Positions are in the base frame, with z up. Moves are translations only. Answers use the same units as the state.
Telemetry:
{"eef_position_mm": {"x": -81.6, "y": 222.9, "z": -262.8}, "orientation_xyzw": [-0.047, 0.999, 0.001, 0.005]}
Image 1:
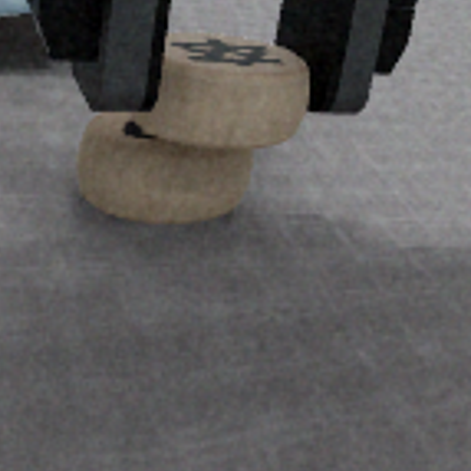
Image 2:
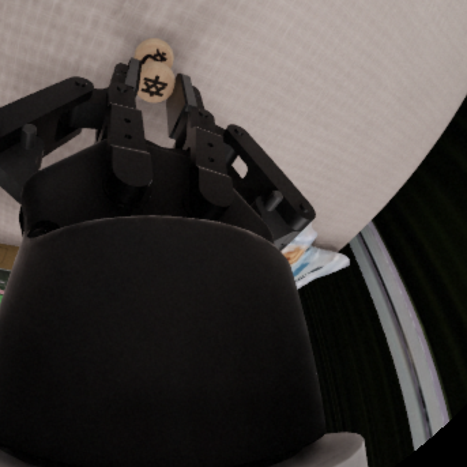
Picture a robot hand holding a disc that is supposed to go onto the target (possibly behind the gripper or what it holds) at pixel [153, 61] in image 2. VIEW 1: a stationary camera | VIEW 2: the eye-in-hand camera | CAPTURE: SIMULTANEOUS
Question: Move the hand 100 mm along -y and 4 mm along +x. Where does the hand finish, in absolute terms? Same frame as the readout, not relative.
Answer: {"x": -77.6, "y": 122.9, "z": -262.8}
